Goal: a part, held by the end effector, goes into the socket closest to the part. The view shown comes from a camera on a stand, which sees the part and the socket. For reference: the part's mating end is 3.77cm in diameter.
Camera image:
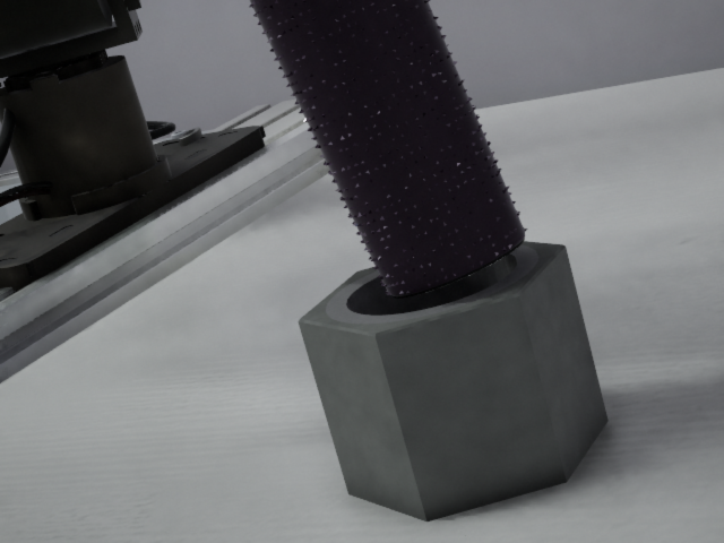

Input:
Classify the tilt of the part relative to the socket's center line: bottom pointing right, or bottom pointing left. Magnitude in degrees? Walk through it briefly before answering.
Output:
Bottom at (458, 267)
50 mm back along its center line: (371, 71)
If it were straight, that would be at (404, 61)
The difference has a component of 35.1 px left
At about 4.39 px/mm, that's 35.1 / 4.39 = 8.0 mm
Its upper end leans asin(8.0 / 50) = 9° that way, so its bottom points right
=> Right, 9°
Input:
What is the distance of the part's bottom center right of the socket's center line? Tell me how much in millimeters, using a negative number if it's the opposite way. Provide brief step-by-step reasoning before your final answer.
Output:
Bottom at (458, 267), socket at (431, 281)
Gap along the axis ≈ 3.3 mm
Pushed straight in, it lands at (462, 280)
Its miss has a component of 30.1 px right
Scale that way ≈ 4.24 px/mm
Offset = 30.1 / 4.24 = 7.1 mm
=> 7.1
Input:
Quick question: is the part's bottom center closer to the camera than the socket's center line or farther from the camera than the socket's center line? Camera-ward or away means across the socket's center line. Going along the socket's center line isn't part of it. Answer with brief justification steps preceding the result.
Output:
Bottom at (458, 267), socket at (431, 281)
Gap along the axis ≈ 3.3 mm
Pushed straight in, it lands at (462, 280)
Its miss has a component of 6.8 px closer to the camera
Scale that way ≈ 1.16 px/mm
Offset = 6.8 / 1.16 = 5.9 mm
=> Closer
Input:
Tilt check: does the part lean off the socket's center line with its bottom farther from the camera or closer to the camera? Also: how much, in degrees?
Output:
Closer, 6°
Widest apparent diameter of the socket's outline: 176 px
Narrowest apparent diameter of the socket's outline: 48 px
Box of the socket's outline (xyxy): [346, 250, 516, 315]
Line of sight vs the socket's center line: 74°
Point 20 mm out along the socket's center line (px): (410, 202)
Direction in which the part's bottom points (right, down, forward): [0.41, 0.90, 0.14]
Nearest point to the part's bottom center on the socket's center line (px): (427, 268)
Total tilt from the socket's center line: 11°
